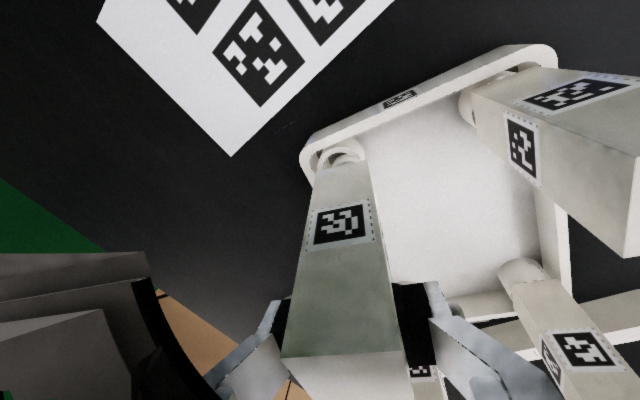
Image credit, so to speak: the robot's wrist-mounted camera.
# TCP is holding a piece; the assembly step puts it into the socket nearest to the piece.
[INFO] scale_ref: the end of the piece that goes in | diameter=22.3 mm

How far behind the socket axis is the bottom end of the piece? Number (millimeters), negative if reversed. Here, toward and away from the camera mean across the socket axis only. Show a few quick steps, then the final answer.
Leading end at (347, 167), socket at (340, 169)
Gap along the axis ≈ 1.4 mm
Pushed straight in, it lands at (347, 166)
Its miss has a component of 3.9 px toward the viewer
Scale that way ≈ 1.35 px/mm
Offset = 3.9 / 1.35 = 2.9 mm
Final answer: -2.9
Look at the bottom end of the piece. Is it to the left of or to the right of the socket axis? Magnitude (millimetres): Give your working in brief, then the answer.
Leading end at (347, 167), socket at (340, 169)
Gap along the axis ≈ 1.4 mm
Pushed straight in, it lands at (347, 166)
Its miss has a component of 6.3 px to the right
Scale that way ≈ 1.46 px/mm
Offset = 6.3 / 1.46 = 4.3 mm
Final answer: Right, 4.3 mm
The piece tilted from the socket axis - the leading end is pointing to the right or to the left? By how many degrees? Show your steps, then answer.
Leading end at (347, 167)
50 mm back along its center line: (348, 212)
If it were straight, that would be at (340, 206)
The difference has a component of 8.1 px to the right
At about 1.96 px/mm, that's 8.1 / 1.96 = 4.1 mm
Its back end leans asin(4.1 / 50) = 5° that way, so its leading end points to the left
Final answer: Left, 5°
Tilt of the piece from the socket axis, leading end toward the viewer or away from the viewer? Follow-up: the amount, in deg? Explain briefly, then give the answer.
If it were straight, the piece would be seen about 24° from end-on
It's seen about 27° from end-on
Its back end leans 27 - 24 = 3° away from the viewer, so its leading end points toward the viewer
Final answer: Toward, 3°
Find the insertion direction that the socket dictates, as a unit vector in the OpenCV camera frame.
[0.16, -0.51, 0.85]
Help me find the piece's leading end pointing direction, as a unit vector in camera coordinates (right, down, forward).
[0.08, -0.56, 0.82]
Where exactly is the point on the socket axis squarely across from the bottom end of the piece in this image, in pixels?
(340, 170)
